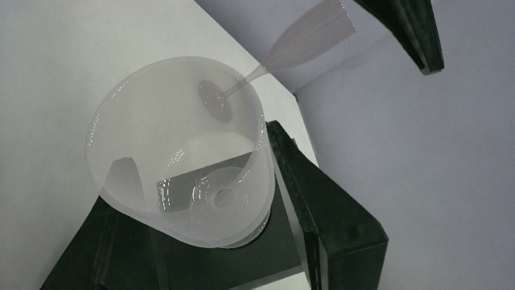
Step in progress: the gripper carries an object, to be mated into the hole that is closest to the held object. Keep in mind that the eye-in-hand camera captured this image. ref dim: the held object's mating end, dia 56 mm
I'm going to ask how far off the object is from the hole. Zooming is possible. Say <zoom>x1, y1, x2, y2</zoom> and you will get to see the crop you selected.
<zoom>100, 30, 340, 270</zoom>
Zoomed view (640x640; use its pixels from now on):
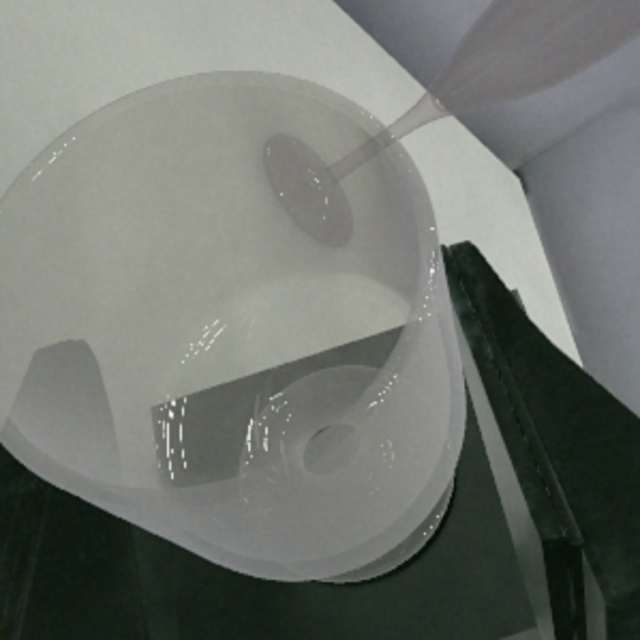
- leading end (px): (347, 470)
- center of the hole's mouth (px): (353, 479)
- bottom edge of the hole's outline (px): (349, 586)
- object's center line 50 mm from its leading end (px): (301, 408)
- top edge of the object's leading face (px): (350, 370)
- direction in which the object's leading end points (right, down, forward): [0.11, 0.43, 0.90]
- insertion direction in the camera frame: [0.14, 0.48, 0.87]
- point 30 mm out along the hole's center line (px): (328, 442)
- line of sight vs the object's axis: 18°
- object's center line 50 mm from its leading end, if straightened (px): (295, 395)
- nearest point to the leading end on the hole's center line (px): (340, 459)
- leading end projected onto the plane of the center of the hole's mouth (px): (360, 489)

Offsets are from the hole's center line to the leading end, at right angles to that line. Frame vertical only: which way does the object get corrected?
Toward the top

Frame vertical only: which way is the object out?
Toward the bottom

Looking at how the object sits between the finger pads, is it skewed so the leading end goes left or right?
right

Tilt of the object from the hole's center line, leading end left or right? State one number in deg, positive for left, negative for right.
2

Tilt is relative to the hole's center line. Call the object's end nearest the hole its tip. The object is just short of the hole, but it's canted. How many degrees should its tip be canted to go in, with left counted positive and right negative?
-2°

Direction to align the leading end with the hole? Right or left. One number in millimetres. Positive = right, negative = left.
-2.0

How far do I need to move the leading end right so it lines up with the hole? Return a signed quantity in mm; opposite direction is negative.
-2.0

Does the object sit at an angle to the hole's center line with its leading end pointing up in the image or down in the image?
up

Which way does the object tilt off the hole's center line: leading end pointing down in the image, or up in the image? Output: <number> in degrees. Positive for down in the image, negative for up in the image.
-3
